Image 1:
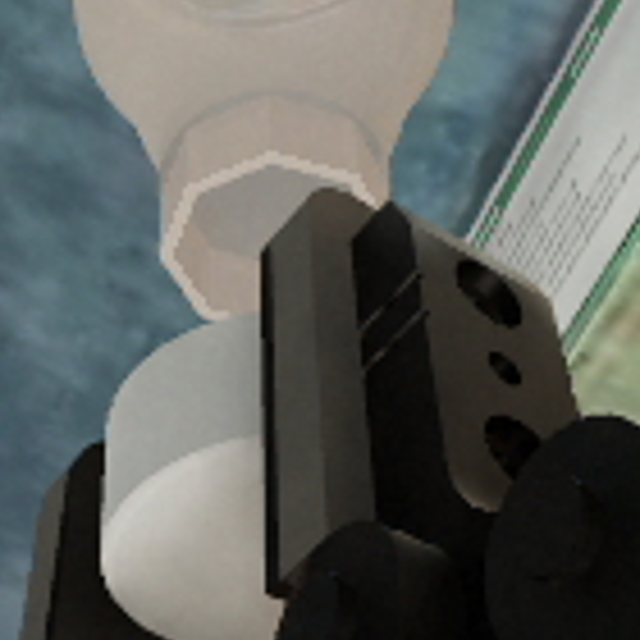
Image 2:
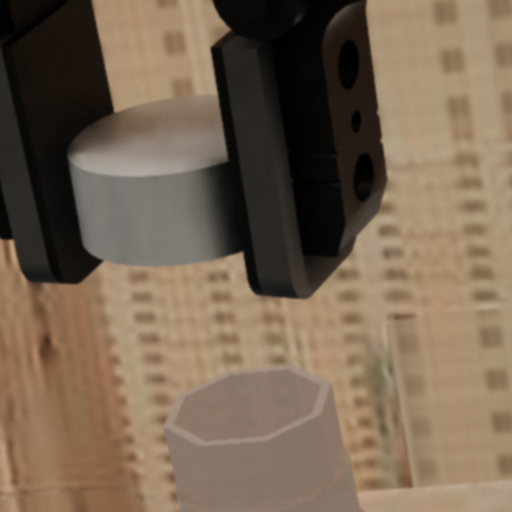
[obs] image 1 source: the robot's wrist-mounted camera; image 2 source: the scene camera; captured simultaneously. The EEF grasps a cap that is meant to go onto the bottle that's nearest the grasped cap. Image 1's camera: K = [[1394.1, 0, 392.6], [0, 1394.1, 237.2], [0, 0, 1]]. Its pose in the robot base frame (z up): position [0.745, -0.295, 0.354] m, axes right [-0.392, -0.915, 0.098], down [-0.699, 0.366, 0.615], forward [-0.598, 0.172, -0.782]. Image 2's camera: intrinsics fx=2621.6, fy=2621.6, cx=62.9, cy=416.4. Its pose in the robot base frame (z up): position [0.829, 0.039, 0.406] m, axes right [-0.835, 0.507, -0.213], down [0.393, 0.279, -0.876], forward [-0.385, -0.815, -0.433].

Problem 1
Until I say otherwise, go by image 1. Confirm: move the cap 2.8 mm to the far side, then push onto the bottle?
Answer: No. Swing the cap's rear end 3° to the near side, pivoting on its leading end. Then make that move, and guide it straight on.

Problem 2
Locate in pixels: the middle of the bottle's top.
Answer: (277, 248)

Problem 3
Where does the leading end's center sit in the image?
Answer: (281, 432)

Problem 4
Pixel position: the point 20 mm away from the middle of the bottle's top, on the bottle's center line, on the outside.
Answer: (284, 378)

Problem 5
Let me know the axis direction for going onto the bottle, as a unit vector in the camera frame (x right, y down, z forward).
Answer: [-0.10, -0.61, 0.78]

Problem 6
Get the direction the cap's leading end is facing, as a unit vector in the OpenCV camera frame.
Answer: [-0.12, -0.65, 0.75]

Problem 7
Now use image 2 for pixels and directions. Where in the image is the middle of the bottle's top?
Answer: (247, 404)

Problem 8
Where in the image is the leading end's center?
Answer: (189, 223)

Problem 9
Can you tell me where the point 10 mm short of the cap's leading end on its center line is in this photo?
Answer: (179, 156)

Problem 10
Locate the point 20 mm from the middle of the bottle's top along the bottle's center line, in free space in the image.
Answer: (221, 280)

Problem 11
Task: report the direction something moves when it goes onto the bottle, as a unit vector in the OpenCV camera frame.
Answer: [0.21, 0.88, 0.43]

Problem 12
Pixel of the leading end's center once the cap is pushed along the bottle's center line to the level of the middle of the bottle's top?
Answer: (229, 411)

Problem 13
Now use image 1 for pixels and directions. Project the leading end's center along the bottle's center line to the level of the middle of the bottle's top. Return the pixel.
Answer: (271, 227)

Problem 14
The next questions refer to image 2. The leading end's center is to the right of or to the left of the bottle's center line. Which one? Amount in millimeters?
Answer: 2.8 mm left

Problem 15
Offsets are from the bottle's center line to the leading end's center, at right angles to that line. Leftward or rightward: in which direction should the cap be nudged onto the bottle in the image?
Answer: Rightward
